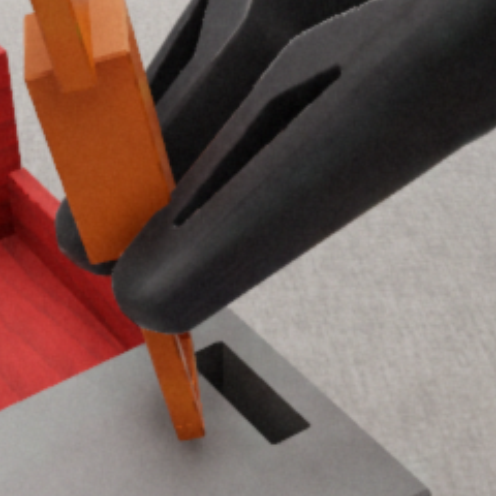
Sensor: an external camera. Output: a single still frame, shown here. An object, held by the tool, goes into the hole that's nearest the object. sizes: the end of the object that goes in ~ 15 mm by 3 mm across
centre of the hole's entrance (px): [245, 390]
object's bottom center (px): [186, 388]
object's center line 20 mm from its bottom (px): [146, 262]
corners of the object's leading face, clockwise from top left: [167, 343], [192, 338], [206, 438], [179, 443]
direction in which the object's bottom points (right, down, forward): [0.29, 0.65, 0.71]
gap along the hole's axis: 2 mm
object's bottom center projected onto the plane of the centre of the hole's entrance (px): [186, 399]
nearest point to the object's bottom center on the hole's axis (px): [245, 379]
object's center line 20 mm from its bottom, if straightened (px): [179, 247]
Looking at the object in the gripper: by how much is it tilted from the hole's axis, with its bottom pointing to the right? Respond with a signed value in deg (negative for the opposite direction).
9.6
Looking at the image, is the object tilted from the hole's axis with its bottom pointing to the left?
no
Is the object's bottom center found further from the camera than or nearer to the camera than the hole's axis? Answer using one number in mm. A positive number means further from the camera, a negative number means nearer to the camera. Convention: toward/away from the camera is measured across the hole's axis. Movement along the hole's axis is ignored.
-1
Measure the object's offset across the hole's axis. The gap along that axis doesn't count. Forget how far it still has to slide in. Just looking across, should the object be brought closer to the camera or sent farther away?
farther away
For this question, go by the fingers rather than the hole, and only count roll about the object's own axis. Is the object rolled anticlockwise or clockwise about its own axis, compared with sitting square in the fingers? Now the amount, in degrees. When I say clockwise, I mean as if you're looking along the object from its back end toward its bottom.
clockwise, 27.7 degrees
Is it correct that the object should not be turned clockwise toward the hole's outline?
Yes
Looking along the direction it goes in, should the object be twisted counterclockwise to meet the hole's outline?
Yes.
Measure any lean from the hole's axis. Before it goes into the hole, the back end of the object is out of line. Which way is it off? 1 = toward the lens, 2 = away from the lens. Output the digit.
1
